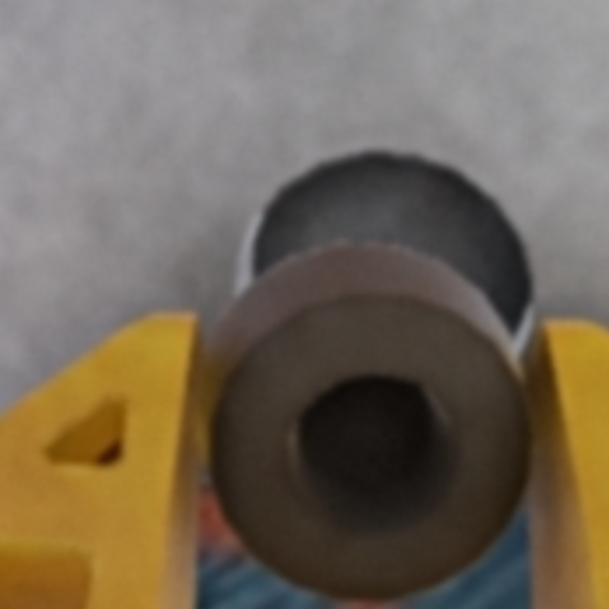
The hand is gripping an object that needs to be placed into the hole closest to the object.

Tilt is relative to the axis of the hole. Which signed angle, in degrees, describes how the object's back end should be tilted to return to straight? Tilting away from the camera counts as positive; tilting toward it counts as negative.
+6°

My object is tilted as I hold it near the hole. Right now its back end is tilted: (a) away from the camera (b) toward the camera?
b

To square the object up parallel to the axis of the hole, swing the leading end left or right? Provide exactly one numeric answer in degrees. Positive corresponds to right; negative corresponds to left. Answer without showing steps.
10

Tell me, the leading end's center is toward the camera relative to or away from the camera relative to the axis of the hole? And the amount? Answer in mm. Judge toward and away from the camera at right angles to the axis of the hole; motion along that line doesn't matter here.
away, 2.9 mm

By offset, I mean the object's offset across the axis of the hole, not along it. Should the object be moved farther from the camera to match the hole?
No
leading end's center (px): (357, 399)
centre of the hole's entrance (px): (382, 297)
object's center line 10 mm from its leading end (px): (369, 440)
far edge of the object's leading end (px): (311, 546)
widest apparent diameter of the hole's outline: 301 px
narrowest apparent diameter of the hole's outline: 284 px
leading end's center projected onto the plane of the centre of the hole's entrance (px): (379, 329)
